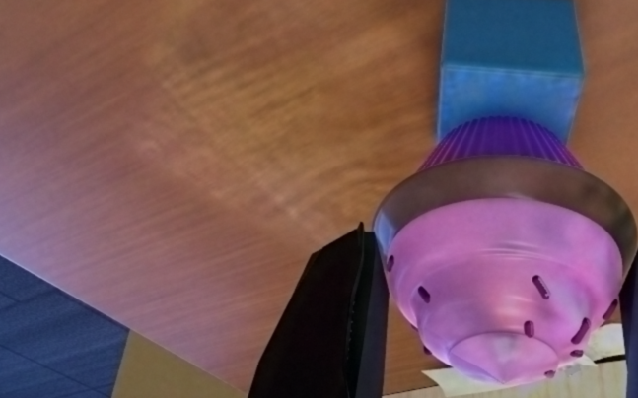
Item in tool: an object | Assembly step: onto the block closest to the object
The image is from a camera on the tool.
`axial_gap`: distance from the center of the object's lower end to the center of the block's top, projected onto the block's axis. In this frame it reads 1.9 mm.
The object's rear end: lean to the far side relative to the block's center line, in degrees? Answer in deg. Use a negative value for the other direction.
-0.8
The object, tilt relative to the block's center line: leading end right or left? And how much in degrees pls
0.5° left
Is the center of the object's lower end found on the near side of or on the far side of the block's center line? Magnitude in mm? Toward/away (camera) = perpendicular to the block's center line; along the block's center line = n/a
3.9 mm to the near side
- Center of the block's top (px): (498, 162)
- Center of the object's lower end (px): (499, 157)
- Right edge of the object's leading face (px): (566, 157)
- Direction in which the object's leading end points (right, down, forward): [0.08, -0.67, 0.74]
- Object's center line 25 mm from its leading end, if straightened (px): (500, 250)
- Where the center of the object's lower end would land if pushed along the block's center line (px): (499, 151)
